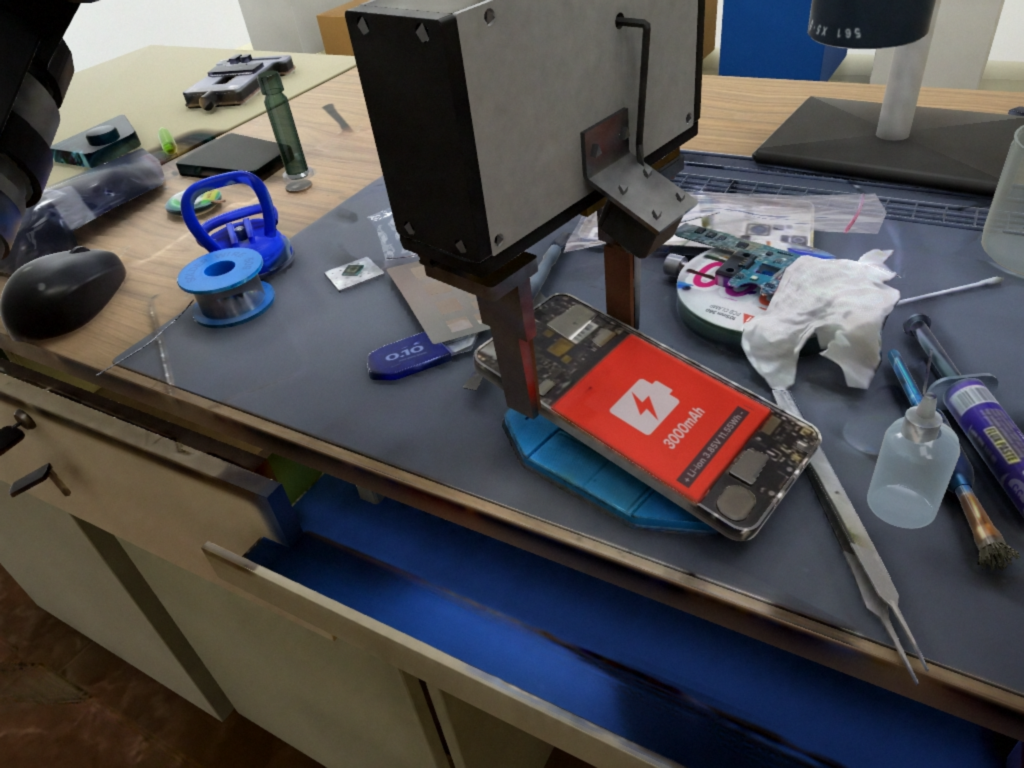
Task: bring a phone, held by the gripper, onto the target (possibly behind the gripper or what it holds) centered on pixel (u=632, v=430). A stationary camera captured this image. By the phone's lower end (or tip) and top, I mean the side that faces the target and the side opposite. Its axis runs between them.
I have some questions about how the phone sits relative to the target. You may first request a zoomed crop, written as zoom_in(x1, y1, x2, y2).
zoom_in(420, 140, 920, 640)
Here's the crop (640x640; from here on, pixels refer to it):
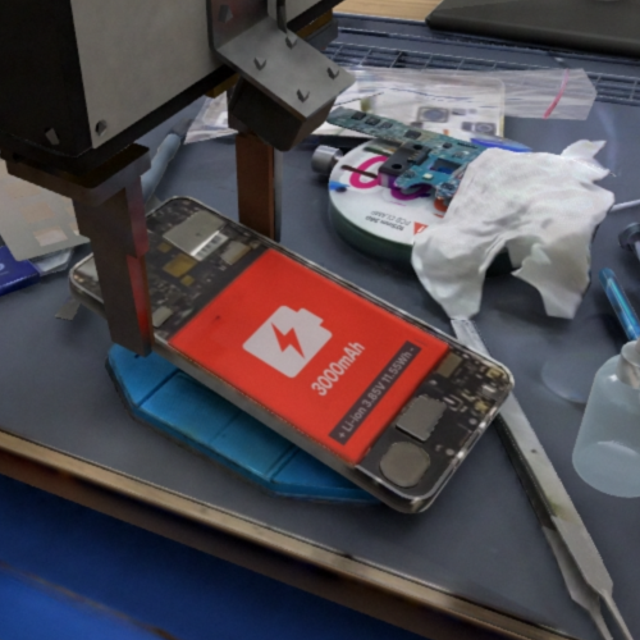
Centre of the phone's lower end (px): (278, 338)
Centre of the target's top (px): (272, 371)
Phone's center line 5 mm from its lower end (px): (280, 329)
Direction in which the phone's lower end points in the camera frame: [-0.02, 0.68, 0.73]
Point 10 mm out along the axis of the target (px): (272, 351)
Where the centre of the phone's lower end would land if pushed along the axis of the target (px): (278, 378)
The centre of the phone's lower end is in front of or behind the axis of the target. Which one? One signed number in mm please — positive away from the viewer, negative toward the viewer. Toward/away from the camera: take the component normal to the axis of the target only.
-4
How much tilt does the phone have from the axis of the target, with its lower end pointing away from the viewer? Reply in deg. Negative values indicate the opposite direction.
6.7
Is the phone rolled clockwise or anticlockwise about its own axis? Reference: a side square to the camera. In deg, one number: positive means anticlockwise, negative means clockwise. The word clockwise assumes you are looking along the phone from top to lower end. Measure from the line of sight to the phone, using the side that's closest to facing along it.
-24.8
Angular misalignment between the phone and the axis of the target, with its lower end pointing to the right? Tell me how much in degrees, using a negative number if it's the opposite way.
-8.4
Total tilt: 10.8°
